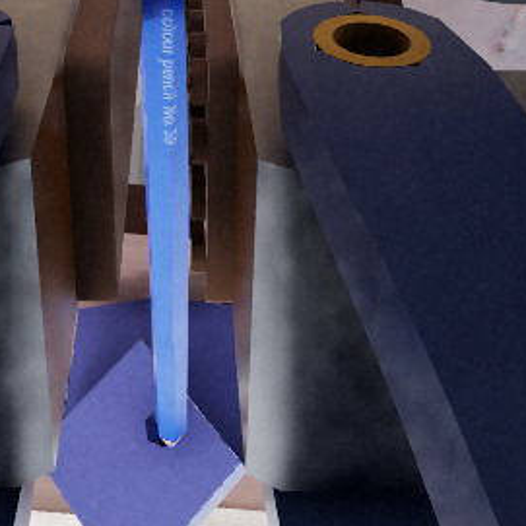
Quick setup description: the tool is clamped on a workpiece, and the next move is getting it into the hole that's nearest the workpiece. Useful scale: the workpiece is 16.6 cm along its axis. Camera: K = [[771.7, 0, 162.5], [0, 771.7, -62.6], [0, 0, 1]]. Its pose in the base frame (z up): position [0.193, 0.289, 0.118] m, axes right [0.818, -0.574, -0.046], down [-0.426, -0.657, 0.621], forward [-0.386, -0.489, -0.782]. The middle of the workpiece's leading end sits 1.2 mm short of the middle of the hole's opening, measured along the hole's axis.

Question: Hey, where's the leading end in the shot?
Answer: (171, 446)
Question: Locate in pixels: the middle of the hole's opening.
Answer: (160, 427)
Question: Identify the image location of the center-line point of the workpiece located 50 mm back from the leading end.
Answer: (169, 347)
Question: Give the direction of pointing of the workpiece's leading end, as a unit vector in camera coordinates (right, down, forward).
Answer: [0.01, 0.80, 0.60]
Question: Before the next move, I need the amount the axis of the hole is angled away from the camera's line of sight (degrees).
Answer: 10°
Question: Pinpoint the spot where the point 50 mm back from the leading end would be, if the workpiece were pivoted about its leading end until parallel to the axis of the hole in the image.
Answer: (135, 422)
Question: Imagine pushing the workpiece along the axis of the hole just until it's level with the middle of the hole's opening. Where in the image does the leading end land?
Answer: (172, 446)
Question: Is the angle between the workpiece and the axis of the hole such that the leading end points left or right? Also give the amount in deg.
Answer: left, 8°
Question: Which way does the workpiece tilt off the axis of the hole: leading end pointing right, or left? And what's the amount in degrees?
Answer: left, 8°
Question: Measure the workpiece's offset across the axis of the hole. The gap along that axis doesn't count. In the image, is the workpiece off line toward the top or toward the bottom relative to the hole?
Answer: Toward the bottom
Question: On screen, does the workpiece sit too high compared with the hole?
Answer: No
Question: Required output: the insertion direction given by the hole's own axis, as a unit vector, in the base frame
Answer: [-0.44, -0.87, -0.24]
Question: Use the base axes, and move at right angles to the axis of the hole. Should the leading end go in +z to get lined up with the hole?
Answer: no
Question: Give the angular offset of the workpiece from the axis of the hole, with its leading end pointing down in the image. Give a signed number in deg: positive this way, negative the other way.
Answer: 15
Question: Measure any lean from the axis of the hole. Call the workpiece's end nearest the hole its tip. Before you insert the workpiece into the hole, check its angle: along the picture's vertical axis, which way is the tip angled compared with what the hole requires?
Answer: Down
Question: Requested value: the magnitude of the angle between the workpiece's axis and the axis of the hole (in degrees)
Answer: 17°
